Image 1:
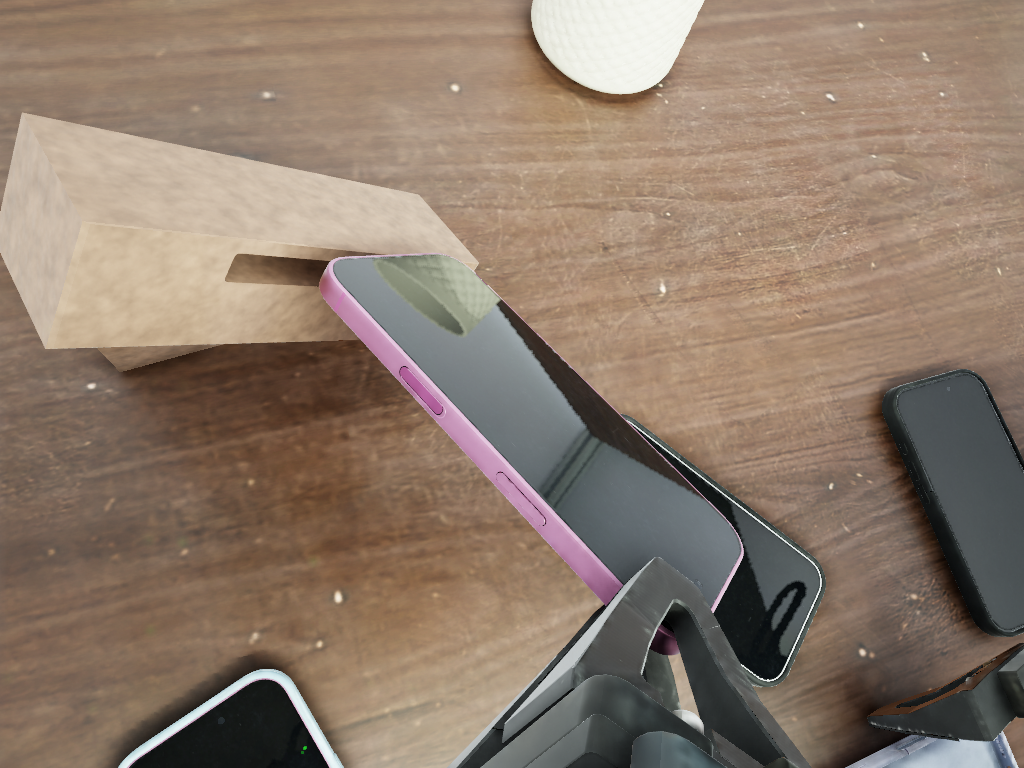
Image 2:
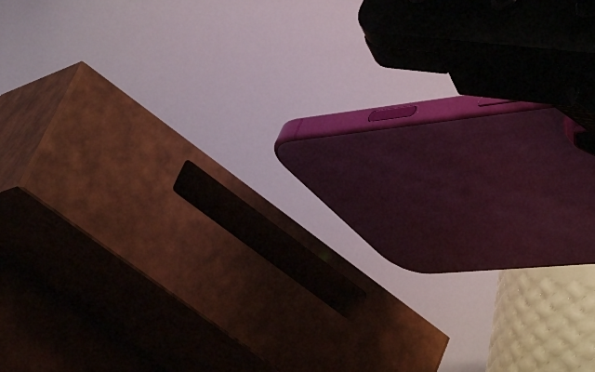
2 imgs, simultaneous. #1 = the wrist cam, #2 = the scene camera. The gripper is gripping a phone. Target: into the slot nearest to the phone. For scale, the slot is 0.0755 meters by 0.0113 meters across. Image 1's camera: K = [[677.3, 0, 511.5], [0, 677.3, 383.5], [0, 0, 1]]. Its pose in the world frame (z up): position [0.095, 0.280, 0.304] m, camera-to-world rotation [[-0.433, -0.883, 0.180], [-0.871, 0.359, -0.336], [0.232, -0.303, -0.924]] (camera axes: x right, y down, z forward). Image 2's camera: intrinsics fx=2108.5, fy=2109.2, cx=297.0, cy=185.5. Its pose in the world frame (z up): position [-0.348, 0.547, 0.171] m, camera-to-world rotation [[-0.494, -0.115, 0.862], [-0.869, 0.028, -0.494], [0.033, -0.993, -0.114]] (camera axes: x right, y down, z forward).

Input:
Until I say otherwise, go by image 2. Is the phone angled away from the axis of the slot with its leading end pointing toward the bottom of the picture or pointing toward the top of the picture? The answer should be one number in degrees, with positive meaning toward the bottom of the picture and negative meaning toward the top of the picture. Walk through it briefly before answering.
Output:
Leading end at (336, 201)
50 mm back along its center line: (461, 189)
If it were straight, that would be at (443, 173)
The difference has a component of 19.8 px toward the bottom of the picture
At about 3.55 px/mm, that's 19.8 / 3.55 = 5.6 mm
Its tail end leans asin(5.6 / 50) = 6° that way, so its leading end points toward the top of the picture
Answer: -6

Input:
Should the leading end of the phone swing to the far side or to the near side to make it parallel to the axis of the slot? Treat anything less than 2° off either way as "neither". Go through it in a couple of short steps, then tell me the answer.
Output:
If it were straight, the phone would be seen about 39° from end-on
It's seen about 46° from end-on
Its tail end leans 46 - 39 = 7° to the far side, so its leading end points to the near side
Answer: far side

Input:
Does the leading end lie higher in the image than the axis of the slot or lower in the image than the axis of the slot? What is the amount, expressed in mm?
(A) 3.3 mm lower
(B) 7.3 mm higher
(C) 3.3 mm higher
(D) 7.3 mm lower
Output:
B

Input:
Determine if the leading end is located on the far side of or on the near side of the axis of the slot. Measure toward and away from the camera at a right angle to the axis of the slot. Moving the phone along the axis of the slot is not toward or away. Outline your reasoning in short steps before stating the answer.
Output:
Image 2: leading end at (336, 201), slot at (272, 243)
Image 1: leading end at (387, 262), slot at (330, 274)
Let g be the gap along the axis, d the offset away from image 2's camera, and s the offset downward in image 2
s ≈ -7.3 mm
In image 2 it looks 21.4 mm out along the axis: 0.6 g + 0.8 d + 0.01 s = 21.4
In image 1 it looks 17.7 mm across the axis (right is positive): 0.99 d - 0.12 s = 17.7
Solving: g = 13.1 mm, d = 17.0 mm
Answer: far side

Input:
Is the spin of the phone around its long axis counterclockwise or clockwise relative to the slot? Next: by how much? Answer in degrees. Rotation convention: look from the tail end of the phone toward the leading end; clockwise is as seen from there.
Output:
0°

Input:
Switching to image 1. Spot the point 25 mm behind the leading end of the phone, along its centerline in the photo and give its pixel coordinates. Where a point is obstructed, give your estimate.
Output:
(435, 311)

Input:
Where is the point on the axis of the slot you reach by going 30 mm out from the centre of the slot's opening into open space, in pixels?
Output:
(374, 333)

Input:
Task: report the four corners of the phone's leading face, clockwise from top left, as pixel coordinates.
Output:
(329, 255), (443, 250), (433, 267), (318, 275)

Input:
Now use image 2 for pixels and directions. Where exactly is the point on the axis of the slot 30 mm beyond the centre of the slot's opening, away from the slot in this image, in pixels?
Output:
(333, 228)

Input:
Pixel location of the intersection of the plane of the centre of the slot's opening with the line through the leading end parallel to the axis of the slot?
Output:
(309, 208)

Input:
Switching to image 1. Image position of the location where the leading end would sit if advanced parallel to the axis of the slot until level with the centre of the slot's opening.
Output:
(367, 237)

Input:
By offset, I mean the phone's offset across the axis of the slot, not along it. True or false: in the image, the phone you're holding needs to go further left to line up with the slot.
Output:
True

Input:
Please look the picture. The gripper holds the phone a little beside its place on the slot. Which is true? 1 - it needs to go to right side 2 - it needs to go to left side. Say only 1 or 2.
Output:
2
